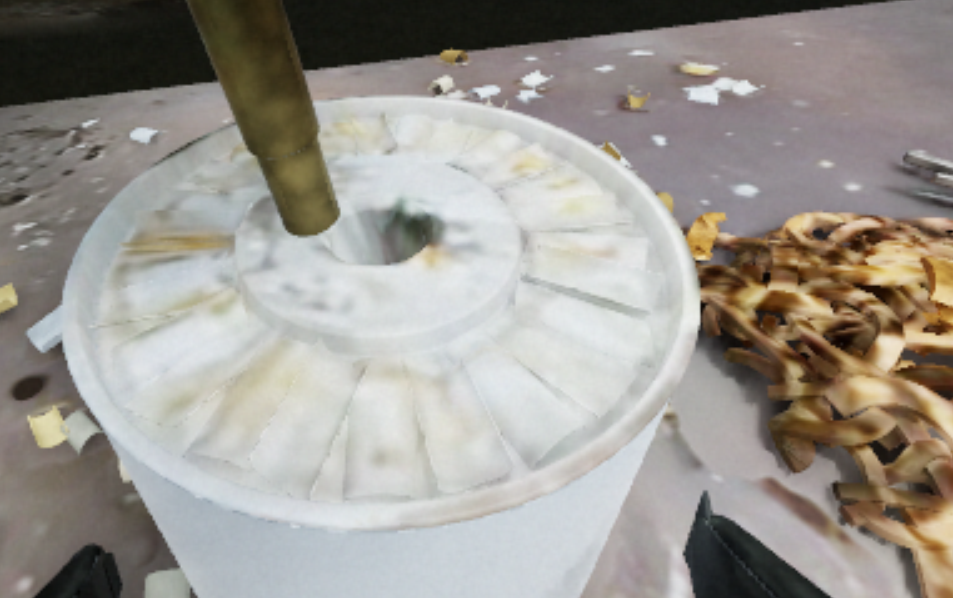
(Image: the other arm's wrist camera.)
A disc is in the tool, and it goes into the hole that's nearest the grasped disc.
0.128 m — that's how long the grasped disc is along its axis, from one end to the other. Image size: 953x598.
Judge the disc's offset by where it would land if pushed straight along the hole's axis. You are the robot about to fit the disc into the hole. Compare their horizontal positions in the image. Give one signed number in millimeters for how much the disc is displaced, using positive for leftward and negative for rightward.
+14 mm
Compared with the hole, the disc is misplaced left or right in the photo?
Left
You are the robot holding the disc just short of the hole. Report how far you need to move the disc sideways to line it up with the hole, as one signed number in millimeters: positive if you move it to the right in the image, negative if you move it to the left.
+14 mm
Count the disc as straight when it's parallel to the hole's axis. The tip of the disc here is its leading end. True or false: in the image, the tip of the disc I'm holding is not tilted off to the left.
True
